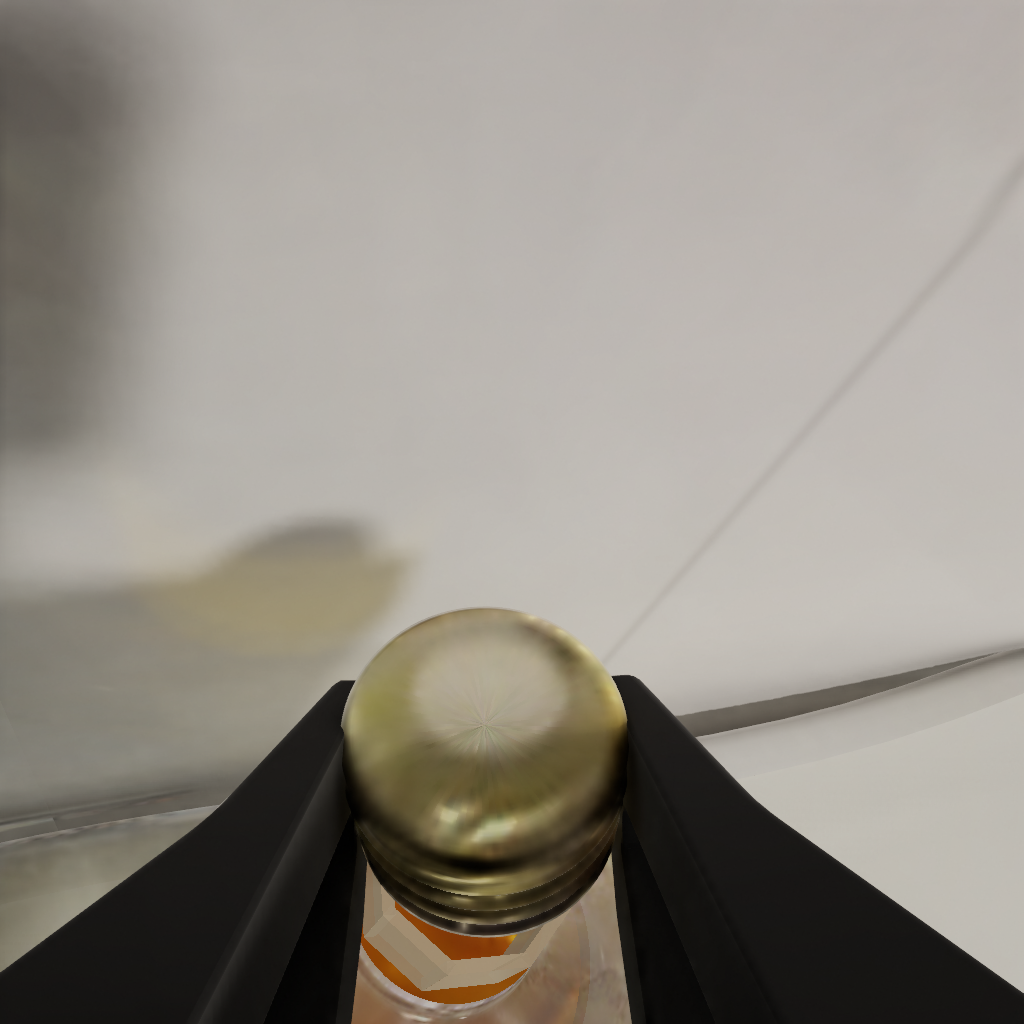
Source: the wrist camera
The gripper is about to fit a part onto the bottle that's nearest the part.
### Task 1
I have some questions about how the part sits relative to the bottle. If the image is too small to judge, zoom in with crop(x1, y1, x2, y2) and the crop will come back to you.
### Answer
crop(250, 464, 810, 1024)
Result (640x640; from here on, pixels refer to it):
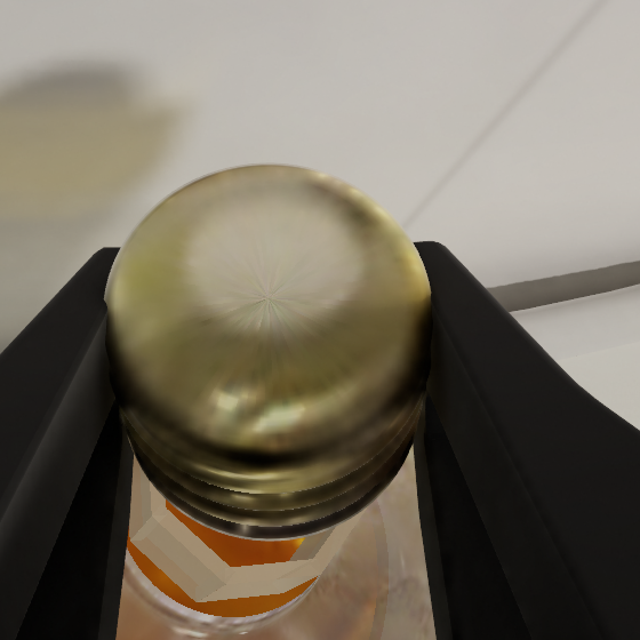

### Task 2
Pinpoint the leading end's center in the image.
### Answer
(272, 384)

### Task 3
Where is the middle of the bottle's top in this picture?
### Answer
(262, 457)

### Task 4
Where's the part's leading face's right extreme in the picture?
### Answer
(421, 382)

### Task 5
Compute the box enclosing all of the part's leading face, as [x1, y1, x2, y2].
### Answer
[121, 250, 421, 539]

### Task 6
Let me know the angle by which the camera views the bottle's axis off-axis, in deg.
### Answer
17.9

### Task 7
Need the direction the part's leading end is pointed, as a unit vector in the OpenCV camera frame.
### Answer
[-0.03, 0.59, 0.80]

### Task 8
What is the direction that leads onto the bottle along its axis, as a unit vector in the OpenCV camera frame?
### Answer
[-0.26, 0.50, 0.83]

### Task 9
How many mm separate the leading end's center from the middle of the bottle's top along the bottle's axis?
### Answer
4 mm

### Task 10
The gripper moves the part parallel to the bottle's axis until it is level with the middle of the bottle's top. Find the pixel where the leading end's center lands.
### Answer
(261, 396)

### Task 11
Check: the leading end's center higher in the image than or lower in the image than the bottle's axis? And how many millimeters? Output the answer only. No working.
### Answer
6 mm higher

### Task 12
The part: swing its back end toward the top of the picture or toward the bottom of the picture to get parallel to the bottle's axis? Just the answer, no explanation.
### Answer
down

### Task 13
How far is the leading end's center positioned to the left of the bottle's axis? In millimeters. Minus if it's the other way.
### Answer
0

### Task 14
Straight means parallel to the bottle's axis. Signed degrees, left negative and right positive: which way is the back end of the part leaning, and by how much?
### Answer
-13.3°

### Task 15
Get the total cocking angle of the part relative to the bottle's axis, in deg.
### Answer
14.3
